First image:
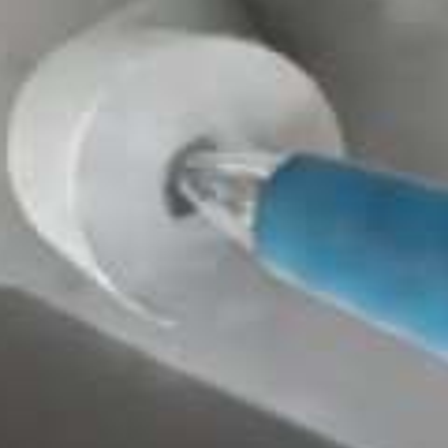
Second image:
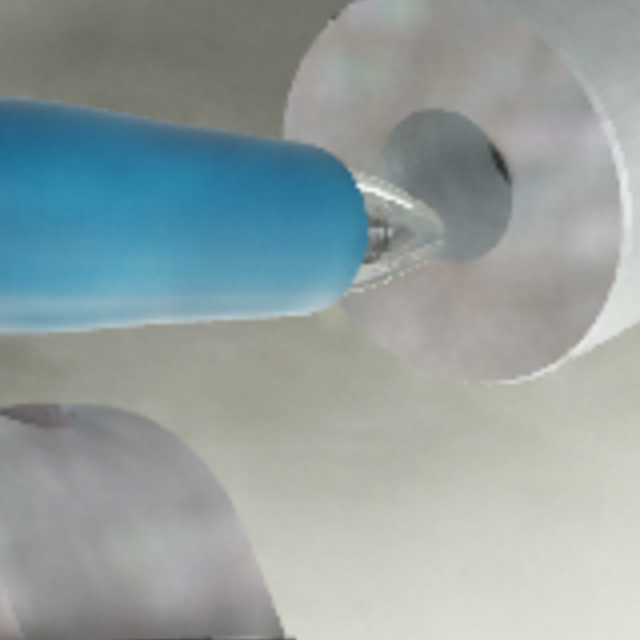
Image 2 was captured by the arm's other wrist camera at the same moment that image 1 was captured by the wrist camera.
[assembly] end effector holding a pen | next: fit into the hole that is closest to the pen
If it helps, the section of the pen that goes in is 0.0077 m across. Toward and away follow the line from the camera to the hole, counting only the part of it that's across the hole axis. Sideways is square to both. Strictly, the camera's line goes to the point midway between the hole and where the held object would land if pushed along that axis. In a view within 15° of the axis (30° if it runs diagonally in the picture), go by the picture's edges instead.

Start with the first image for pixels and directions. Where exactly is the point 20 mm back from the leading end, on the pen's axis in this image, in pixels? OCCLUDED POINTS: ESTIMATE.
(350, 233)
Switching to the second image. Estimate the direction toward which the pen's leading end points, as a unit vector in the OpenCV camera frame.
[0.59, 0.17, 0.79]
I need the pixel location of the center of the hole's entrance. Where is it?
(445, 185)
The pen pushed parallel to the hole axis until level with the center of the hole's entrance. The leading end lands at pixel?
(438, 225)
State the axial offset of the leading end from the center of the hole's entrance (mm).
2.0
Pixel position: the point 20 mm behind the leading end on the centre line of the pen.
(243, 225)
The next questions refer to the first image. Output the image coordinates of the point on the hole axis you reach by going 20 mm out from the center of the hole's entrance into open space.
(306, 219)
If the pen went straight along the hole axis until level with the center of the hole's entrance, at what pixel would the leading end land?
(187, 171)
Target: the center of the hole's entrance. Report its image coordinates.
(215, 184)
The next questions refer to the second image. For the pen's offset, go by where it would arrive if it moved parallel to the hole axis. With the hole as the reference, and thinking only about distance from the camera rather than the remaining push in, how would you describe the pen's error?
Further from the camera than the target
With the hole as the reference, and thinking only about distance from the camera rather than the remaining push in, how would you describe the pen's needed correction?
Closer to the camera
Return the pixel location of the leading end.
(420, 234)
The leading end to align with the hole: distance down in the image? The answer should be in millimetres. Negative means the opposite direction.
-2.0
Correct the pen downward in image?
No
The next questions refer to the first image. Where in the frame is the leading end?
(194, 174)
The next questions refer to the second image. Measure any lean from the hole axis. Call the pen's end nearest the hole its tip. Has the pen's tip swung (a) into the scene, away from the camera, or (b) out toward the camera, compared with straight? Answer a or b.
a
